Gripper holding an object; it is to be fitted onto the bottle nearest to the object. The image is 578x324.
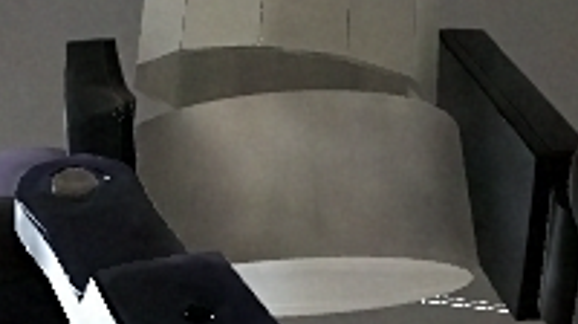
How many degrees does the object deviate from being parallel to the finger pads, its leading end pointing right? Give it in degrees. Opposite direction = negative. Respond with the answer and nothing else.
0

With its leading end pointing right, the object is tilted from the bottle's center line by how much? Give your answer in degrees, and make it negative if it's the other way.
-10

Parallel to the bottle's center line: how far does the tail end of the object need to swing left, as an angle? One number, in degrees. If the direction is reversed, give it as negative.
10

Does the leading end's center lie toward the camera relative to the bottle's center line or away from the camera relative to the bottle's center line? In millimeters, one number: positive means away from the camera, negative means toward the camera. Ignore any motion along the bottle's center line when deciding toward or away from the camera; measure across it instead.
5.4

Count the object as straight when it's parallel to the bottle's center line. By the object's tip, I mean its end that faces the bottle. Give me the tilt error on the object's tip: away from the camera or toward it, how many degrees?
Away from the camera, 2°

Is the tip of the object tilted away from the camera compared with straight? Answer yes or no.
yes
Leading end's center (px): (281, 143)
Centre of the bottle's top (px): (279, 96)
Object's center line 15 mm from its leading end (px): (293, 261)
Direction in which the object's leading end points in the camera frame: [-0.03, -0.90, 0.43]
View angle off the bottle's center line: 74 deg
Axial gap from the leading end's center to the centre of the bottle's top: 4.8 mm
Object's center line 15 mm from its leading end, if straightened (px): (272, 261)
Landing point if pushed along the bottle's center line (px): (283, 108)
